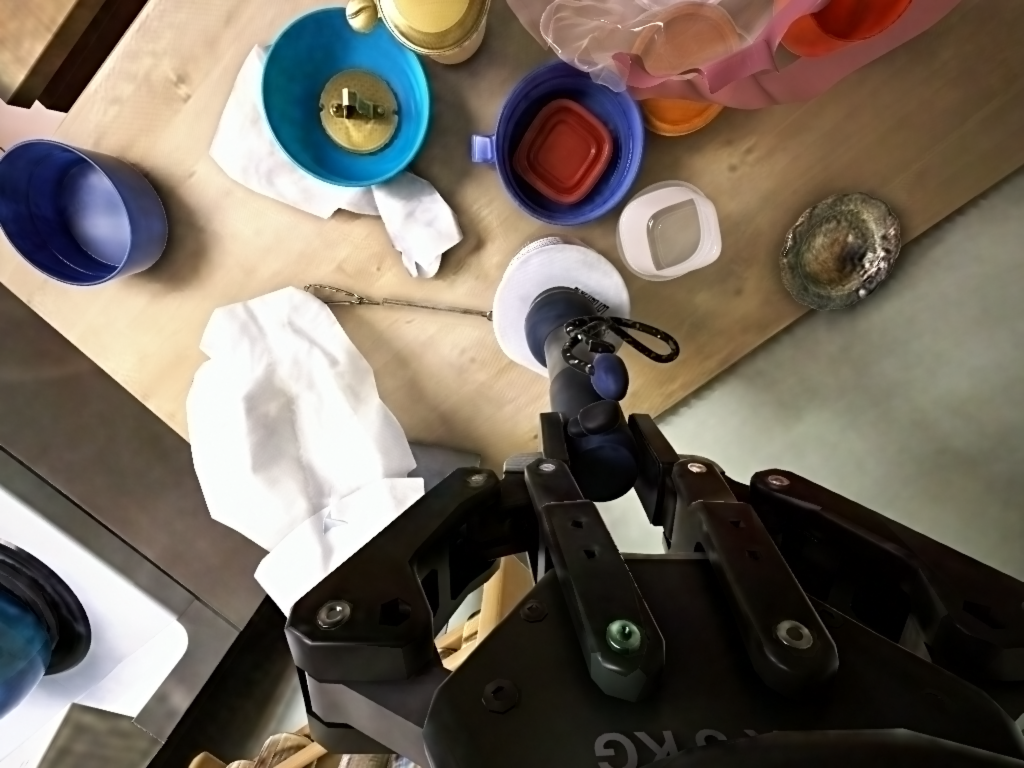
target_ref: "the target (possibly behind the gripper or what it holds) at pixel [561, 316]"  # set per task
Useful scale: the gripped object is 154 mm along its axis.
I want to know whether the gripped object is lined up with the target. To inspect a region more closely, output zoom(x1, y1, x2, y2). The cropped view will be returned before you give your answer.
zoom(470, 200, 760, 490)
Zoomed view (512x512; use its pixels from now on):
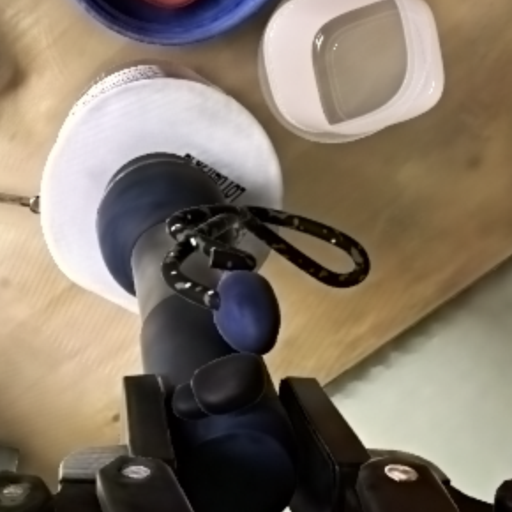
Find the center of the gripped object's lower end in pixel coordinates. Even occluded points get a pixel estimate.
x=157, y=207
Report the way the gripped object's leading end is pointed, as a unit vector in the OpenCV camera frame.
[0.00, -0.45, 0.89]
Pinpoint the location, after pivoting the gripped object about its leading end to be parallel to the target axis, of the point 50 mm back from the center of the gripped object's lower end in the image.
x=167, y=245
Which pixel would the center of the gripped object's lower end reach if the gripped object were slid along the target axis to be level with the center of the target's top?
x=156, y=203
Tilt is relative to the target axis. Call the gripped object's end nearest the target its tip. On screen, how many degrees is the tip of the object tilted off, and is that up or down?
6°, up
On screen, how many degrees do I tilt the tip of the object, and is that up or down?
6°, down
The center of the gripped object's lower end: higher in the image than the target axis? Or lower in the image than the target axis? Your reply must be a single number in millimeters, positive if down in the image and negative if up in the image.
-1
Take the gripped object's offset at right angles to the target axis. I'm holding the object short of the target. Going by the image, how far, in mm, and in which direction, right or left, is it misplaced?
2 mm, left
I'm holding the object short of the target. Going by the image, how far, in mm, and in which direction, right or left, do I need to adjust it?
2 mm, right
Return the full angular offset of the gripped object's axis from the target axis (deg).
6°
